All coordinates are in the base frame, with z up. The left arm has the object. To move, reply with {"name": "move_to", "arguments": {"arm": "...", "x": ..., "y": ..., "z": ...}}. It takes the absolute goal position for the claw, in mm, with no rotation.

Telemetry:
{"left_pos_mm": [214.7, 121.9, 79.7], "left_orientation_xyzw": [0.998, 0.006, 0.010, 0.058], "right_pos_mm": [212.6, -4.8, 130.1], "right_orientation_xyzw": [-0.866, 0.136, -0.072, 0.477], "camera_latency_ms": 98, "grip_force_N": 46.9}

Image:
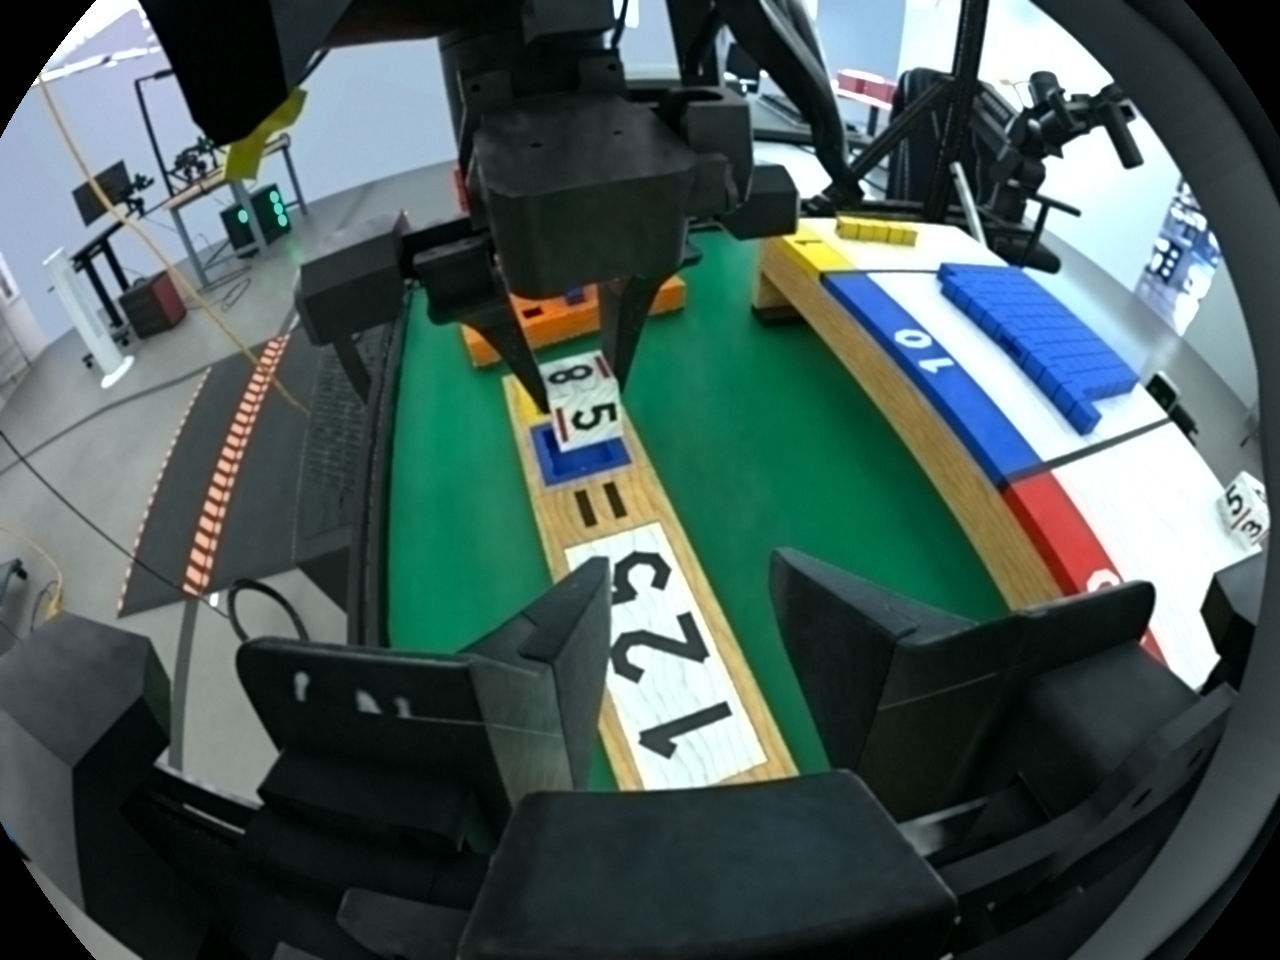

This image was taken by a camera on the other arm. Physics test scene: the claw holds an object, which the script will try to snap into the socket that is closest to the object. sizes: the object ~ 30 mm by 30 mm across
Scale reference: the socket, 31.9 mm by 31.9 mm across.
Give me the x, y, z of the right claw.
[212.6, -4.8, 130.1]
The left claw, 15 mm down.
{"name": "move_to", "arguments": {"arm": "left", "x": 214.7, "y": 121.9, "z": 64.7}}
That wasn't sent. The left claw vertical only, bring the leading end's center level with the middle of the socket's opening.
{"name": "move_to", "arguments": {"arm": "left", "x": 214.7, "y": 121.9, "z": 64.2}}
